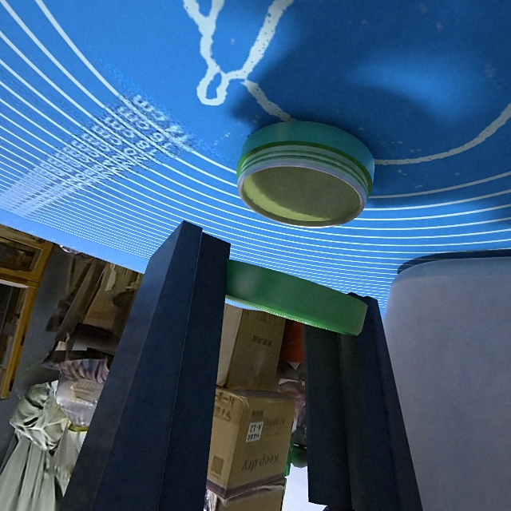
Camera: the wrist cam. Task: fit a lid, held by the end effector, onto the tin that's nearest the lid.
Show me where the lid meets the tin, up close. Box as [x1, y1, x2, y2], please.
[130, 90, 410, 370]
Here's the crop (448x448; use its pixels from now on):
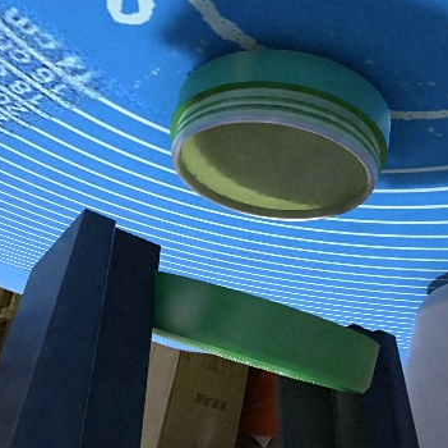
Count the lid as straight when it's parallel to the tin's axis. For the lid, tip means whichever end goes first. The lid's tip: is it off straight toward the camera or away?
Toward, by 8°.
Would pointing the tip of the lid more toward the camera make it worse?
Yes
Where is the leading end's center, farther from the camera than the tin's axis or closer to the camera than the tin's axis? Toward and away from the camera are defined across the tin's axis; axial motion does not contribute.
Closer
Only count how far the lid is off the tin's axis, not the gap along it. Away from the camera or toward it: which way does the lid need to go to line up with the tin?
away
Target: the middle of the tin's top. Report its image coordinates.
x=269, y=179
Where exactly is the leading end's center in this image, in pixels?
x=243, y=308
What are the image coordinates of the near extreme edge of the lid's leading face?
x=243, y=290
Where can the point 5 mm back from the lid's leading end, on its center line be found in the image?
x=235, y=335
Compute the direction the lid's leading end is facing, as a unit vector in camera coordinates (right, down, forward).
[0.29, -0.94, 0.15]
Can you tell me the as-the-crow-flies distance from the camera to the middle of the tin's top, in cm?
10.3 cm
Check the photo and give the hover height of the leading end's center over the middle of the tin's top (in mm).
28 mm
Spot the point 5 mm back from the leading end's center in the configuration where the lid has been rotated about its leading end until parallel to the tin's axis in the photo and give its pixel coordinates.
x=238, y=335
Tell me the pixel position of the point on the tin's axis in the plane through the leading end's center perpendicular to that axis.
x=245, y=314
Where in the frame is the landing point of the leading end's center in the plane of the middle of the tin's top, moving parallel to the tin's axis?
x=269, y=166
